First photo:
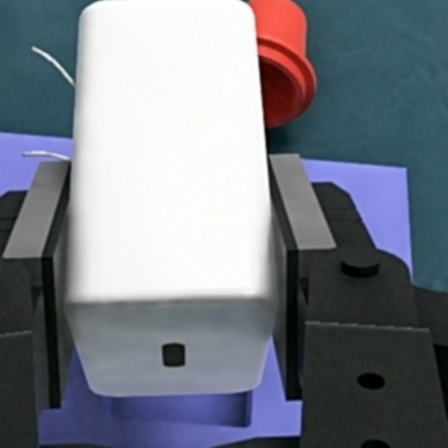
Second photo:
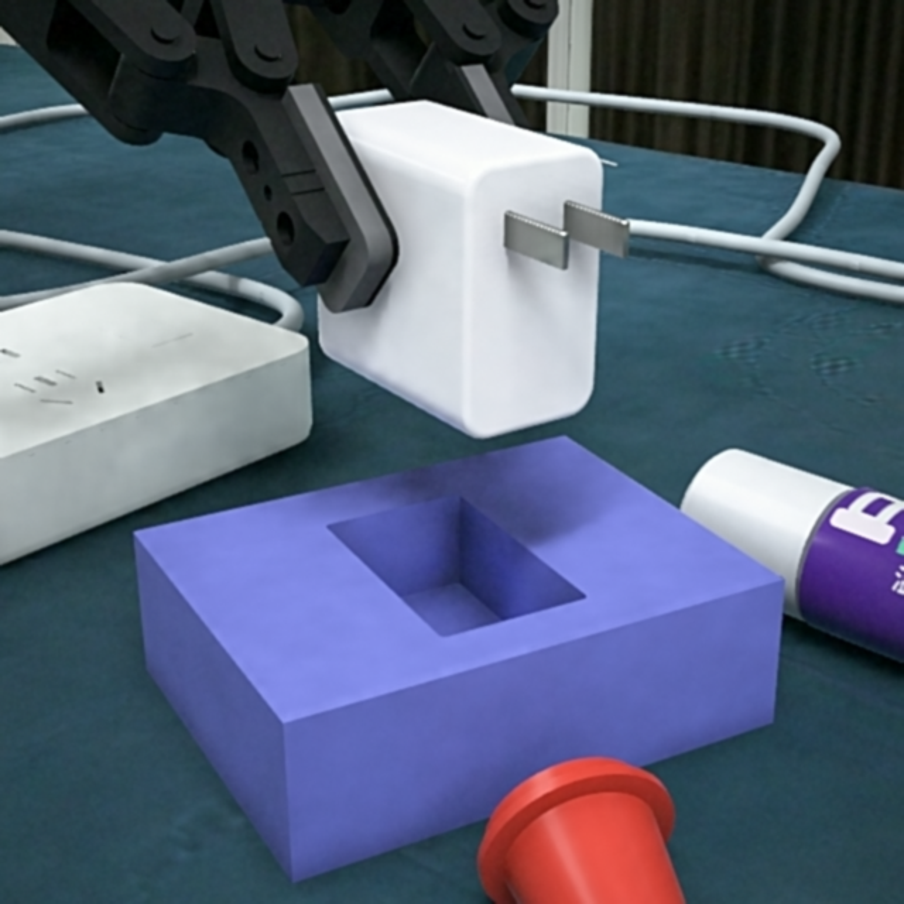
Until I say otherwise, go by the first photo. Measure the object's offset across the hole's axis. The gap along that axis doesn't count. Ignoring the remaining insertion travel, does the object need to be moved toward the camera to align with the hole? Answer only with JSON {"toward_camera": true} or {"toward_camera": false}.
{"toward_camera": false}

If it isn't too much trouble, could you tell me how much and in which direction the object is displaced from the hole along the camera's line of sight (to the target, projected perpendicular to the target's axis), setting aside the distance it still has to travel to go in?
4.2 mm toward the camera

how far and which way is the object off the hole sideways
3.2 mm left

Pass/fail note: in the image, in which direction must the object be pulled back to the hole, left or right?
Right

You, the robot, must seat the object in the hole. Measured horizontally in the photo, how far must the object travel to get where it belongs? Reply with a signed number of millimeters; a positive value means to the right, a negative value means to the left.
+3.2 mm

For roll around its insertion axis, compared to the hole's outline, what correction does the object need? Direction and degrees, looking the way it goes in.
Clockwise 7°
